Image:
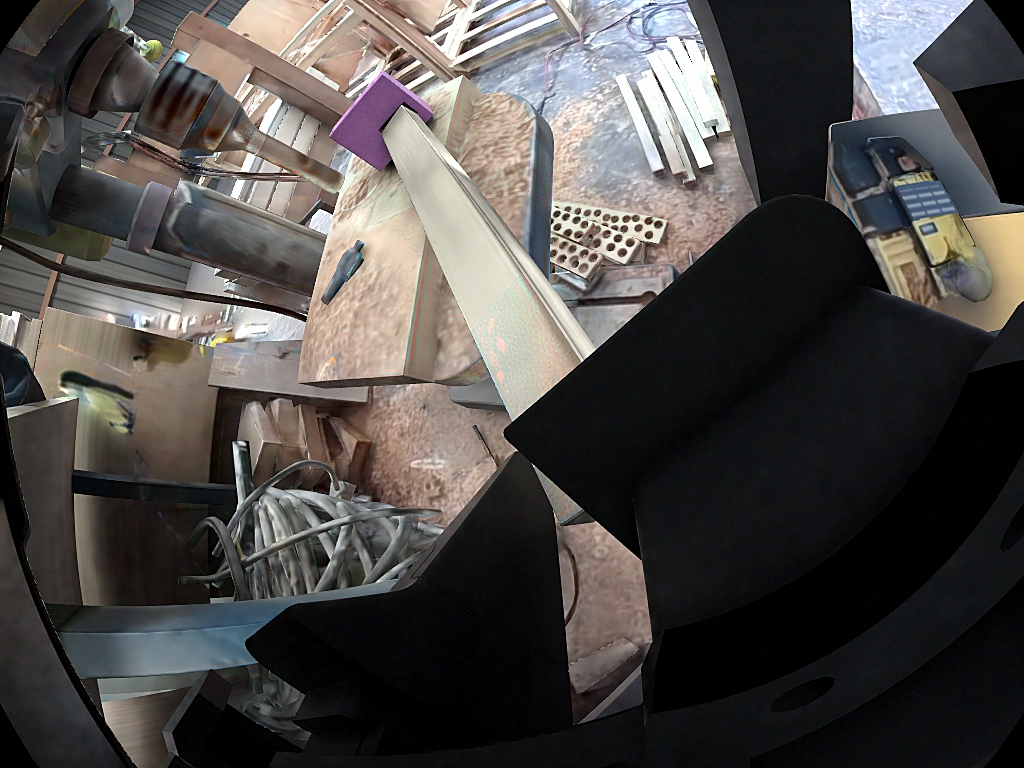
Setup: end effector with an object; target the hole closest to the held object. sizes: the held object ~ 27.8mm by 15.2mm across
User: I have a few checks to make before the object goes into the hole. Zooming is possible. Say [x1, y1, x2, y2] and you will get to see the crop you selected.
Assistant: [340, 80, 440, 180]
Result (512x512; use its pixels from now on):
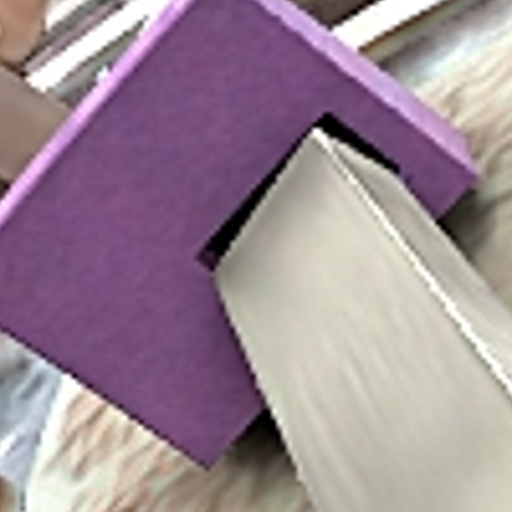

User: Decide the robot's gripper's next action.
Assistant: Tilt the object's tail end 7° left, pivoting on its leading end. Twist it 7° clockwise, as seen from its tail end. Then guide it straight in.

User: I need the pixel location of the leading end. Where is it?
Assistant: x=301, y=223

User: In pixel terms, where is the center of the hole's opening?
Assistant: x=303, y=217

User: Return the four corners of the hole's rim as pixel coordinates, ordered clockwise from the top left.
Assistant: x=327, y=110, x=414, y=179, x=281, y=322, x=193, y=258

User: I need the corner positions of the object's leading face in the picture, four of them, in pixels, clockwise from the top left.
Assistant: x=313, y=126, x=394, y=173, x=290, y=319, x=208, y=276

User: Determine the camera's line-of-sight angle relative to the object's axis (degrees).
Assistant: 17°

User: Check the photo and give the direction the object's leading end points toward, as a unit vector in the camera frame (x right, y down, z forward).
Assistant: [-0.37, -0.74, 0.56]

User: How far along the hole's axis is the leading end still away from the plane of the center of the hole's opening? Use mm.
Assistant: Hard to tell from nearly end-on: roughly 0 to 33 mm. A look from the side would settle it.

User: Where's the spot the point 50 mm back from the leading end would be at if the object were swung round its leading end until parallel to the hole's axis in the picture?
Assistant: x=312, y=316

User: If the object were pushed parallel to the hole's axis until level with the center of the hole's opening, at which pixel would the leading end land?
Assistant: x=300, y=219
